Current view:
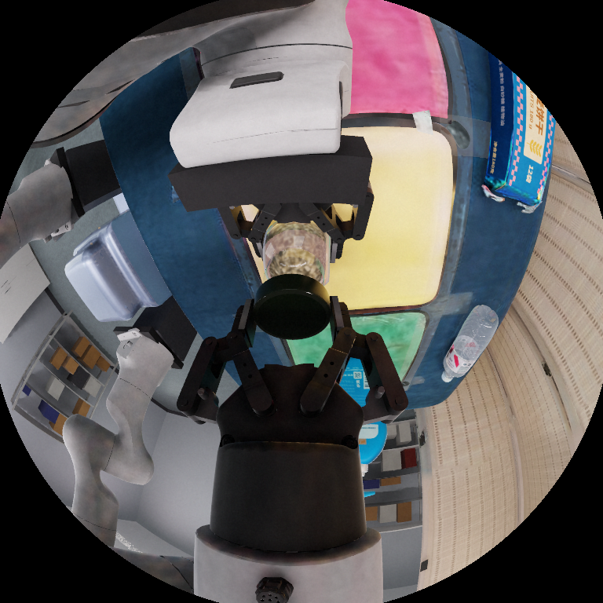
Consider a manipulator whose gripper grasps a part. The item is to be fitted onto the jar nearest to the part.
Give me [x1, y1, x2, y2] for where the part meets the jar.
[230, 230, 340, 340]
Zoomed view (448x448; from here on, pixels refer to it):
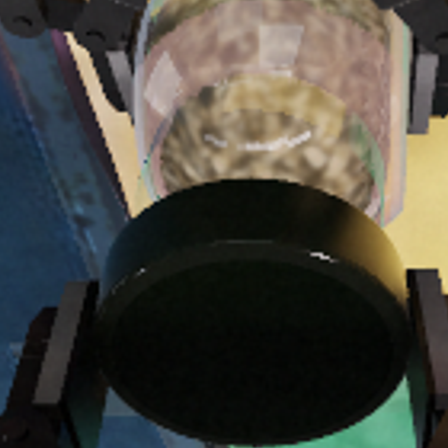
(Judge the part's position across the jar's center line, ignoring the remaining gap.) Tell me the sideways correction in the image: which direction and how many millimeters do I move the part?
Left, 2 mm
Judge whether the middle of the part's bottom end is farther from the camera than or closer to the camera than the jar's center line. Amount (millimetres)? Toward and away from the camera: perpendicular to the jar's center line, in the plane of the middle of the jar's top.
1 mm closer
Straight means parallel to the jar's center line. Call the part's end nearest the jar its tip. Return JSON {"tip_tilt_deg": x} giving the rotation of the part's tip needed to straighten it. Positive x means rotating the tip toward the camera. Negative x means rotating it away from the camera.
{"tip_tilt_deg": -4}
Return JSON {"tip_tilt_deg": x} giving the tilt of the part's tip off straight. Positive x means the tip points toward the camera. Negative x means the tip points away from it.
{"tip_tilt_deg": 4}
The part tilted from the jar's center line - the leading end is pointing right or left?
Left
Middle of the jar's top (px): (262, 191)
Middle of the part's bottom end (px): (253, 294)
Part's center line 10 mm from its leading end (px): (252, 330)
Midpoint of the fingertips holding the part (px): (253, 309)
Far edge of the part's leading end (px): (235, 386)
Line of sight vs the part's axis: 46°
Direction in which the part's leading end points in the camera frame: [-0.01, -0.72, 0.69]
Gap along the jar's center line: 38 mm
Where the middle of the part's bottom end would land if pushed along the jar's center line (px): (272, 191)
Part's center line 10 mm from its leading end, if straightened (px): (248, 327)
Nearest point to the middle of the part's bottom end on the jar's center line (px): (242, 294)
